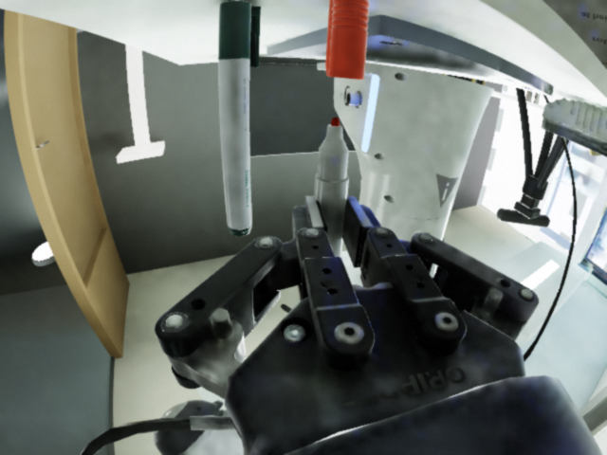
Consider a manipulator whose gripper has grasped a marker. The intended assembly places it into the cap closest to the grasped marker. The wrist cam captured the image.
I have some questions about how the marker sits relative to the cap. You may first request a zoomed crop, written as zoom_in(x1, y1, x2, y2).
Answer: zoom_in(280, 60, 400, 180)
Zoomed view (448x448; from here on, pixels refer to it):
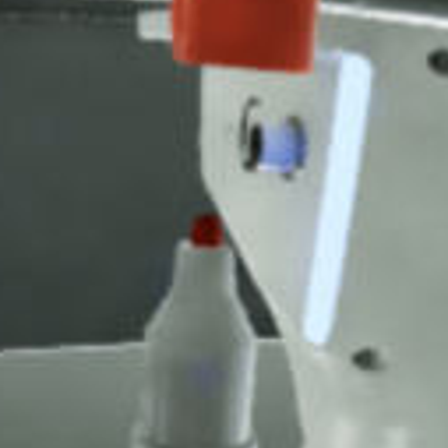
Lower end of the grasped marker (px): (207, 214)
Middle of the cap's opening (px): (245, 67)
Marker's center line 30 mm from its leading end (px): (194, 432)
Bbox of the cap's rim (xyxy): [187, 63, 303, 72]
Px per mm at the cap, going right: 8.0
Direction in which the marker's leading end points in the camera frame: [0.02, -0.85, -0.53]
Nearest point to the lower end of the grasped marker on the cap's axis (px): (236, 213)
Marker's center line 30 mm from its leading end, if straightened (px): (192, 434)
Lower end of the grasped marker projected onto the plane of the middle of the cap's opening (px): (216, 65)
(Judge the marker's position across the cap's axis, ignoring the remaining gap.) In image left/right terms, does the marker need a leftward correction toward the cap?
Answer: No
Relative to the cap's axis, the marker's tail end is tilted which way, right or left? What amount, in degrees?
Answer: 0°
